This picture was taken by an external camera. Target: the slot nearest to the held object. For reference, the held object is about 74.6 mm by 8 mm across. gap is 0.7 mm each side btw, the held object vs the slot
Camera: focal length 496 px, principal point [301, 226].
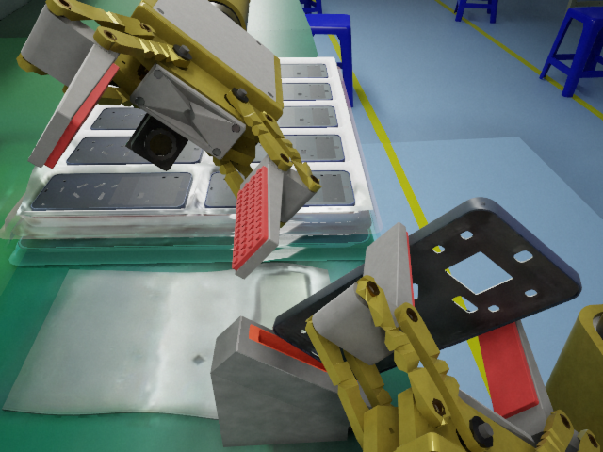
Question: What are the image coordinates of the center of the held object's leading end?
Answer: [313, 352]
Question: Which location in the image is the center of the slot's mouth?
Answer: [305, 356]
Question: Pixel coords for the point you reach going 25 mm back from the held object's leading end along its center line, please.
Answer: [337, 340]
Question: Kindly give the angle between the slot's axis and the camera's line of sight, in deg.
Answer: 48
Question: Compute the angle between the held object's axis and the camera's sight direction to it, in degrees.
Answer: 42
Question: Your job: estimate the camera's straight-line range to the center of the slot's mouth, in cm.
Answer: 34.4 cm
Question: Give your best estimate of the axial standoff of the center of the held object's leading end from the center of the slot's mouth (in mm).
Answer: 9
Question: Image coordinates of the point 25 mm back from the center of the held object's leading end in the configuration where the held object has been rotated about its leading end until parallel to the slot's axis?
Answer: [337, 334]
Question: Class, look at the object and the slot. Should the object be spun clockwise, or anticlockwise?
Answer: anticlockwise
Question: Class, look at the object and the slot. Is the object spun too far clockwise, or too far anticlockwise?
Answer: clockwise
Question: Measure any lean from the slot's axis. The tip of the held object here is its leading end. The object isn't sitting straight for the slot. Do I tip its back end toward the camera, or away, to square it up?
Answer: Away
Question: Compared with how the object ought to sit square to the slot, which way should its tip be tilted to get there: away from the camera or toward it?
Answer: Toward it
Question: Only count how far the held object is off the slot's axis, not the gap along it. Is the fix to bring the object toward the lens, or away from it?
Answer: Away from the lens, 2 mm.
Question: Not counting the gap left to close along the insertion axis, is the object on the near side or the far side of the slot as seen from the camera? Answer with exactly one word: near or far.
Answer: near
